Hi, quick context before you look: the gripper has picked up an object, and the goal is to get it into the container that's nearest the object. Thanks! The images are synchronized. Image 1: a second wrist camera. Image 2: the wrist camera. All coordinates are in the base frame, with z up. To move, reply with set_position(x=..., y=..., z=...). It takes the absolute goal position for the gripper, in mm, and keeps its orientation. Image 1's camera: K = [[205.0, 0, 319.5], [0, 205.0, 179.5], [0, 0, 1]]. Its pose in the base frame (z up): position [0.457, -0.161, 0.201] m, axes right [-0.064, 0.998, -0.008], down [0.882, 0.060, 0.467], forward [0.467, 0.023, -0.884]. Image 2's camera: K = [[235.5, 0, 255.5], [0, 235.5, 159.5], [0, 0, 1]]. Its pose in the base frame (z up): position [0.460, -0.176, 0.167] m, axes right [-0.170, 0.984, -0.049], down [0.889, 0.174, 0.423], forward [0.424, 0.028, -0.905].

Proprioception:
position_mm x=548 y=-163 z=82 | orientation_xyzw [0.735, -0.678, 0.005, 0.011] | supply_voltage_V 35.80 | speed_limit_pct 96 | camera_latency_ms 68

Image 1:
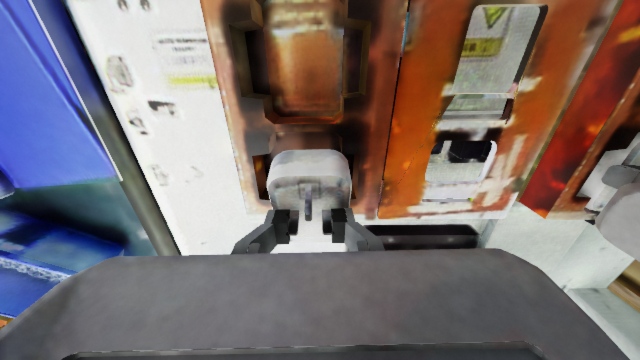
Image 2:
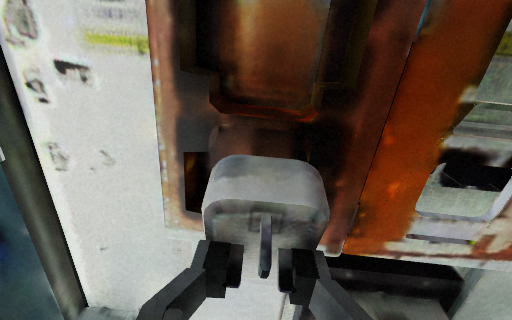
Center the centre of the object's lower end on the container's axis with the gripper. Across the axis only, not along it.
set_position(x=549, y=-168, z=82)
